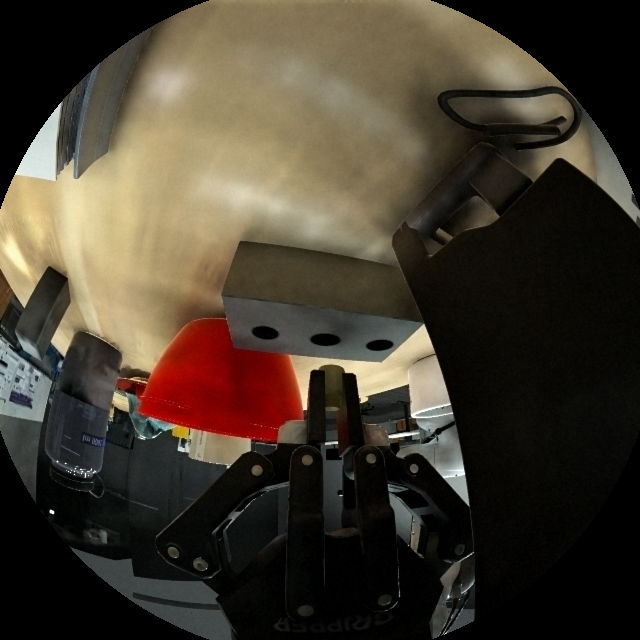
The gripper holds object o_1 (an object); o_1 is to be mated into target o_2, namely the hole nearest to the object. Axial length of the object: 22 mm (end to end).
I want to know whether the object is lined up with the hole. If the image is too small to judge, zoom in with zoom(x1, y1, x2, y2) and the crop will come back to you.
zoom(250, 300, 390, 440)
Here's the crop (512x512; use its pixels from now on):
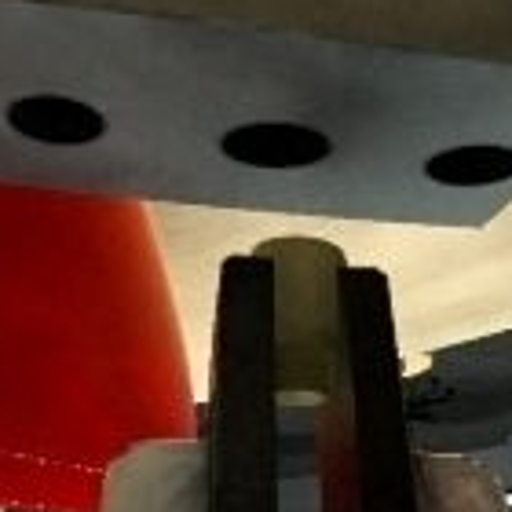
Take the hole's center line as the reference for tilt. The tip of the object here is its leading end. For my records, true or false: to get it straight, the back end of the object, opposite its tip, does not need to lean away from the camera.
False
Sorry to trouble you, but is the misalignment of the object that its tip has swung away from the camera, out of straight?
Yes
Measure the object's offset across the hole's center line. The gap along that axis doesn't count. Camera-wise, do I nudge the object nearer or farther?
nearer
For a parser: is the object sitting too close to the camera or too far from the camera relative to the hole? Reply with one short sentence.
It is too far from the camera.
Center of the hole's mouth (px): [275, 146]
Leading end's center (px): [298, 252]
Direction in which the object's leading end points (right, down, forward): [0.03, -0.77, 0.64]
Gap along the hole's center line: 13 mm
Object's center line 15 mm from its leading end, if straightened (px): [299, 354]
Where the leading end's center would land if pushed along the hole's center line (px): [297, 172]
